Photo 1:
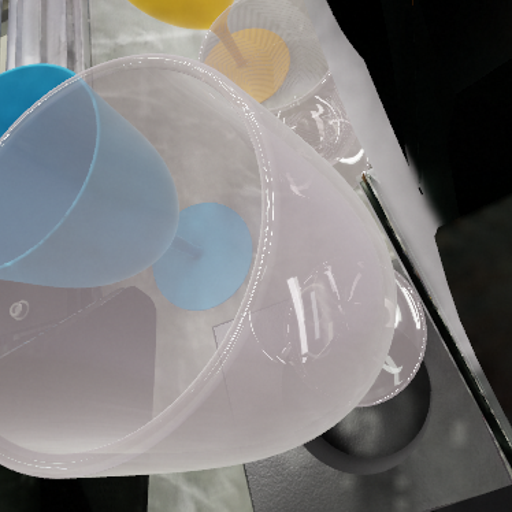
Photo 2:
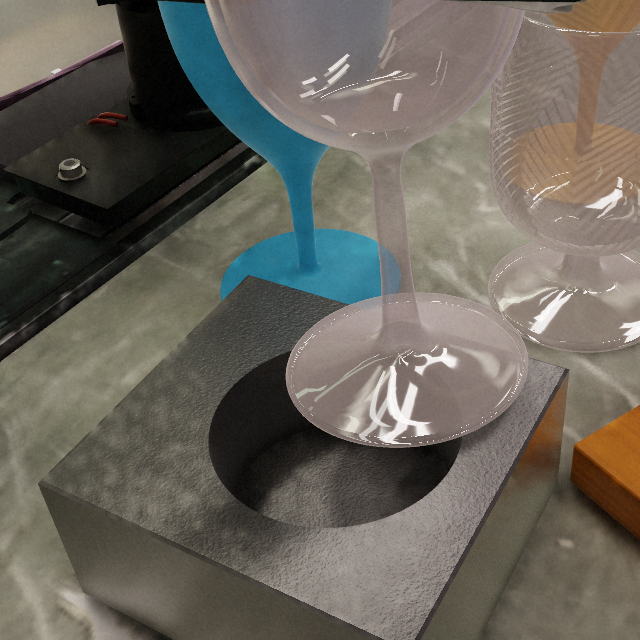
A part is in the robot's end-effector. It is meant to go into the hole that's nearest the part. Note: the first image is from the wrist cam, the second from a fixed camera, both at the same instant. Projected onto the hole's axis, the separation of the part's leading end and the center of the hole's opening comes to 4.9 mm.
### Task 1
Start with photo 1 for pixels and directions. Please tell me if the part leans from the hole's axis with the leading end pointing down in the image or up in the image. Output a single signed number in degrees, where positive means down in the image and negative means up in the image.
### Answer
1
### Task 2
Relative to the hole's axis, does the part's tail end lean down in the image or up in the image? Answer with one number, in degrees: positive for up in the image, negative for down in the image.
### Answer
1
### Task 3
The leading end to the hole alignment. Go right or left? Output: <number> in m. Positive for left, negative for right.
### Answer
0.0016
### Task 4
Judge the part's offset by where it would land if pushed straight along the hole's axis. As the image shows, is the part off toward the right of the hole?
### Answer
Yes
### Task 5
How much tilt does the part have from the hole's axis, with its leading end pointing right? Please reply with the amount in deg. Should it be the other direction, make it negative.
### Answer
5
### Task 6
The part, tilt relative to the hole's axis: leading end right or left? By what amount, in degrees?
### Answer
Right, 5°
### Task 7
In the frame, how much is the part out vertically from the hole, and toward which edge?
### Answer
26.4 mm, toward the top edge
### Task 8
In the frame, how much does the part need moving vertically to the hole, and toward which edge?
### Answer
26.4 mm, toward the bottom edge
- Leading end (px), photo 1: x=351, y=327
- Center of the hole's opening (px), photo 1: x=353, y=387
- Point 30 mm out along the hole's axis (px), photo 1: x=343, y=391
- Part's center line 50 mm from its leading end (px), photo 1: x=322, y=316
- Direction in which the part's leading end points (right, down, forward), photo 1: [0.37, 0.36, 0.86]
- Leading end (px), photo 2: x=405, y=367
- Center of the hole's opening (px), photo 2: x=334, y=425
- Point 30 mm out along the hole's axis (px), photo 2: x=325, y=342
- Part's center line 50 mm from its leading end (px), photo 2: x=390, y=211
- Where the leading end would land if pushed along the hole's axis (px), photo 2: x=406, y=379
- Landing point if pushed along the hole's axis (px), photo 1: x=353, y=327
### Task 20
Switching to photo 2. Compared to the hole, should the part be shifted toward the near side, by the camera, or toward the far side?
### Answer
Toward the near side, 16.2 mm.
